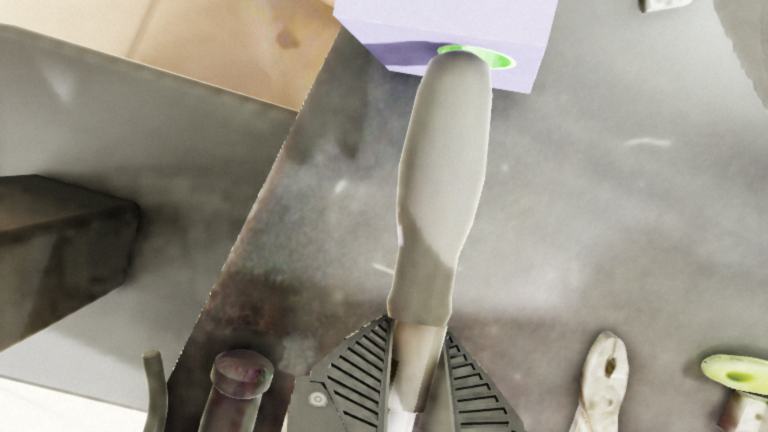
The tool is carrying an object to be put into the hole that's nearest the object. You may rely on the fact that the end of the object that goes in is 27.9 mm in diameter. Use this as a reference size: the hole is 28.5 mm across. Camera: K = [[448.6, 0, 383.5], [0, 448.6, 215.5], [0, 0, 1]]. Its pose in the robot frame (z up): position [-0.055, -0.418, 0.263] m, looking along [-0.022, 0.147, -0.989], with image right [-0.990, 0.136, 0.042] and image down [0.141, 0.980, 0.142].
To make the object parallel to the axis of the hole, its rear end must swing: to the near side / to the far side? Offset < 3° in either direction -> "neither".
far side

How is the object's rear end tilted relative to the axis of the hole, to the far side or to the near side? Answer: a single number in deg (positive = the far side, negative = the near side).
-13

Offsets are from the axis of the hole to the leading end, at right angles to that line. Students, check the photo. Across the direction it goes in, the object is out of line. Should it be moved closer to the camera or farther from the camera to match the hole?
Farther

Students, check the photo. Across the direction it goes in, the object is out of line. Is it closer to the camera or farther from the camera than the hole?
Closer

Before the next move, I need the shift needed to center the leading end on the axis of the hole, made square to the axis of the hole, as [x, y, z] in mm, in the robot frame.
[-6.3, 2.3, -5.1]

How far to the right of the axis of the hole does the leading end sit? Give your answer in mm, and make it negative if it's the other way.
-6

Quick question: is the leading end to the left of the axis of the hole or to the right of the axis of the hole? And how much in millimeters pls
left, 6 mm

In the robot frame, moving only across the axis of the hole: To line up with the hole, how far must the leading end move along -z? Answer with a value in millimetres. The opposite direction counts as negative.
5

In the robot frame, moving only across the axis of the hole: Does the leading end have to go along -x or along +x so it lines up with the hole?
-x

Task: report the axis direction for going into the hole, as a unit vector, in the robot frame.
[-0.34, -0.94, 0.00]

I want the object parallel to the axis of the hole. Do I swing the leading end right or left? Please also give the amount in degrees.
right, 1°

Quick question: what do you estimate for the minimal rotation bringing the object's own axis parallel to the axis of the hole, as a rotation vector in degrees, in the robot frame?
[-12, 4, 1]
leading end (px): (462, 57)
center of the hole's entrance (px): (476, 57)
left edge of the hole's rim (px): (442, 51)
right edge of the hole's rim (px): (511, 64)
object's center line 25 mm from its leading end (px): (450, 116)
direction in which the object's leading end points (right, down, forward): [0.21, -0.97, 0.10]
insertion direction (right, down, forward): [0.21, -0.97, -0.13]
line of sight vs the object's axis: 64°
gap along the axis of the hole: 2 mm
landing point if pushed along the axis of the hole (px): (463, 51)
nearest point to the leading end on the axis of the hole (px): (475, 63)
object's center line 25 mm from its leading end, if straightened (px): (448, 119)
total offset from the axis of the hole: 8 mm
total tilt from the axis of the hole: 13°
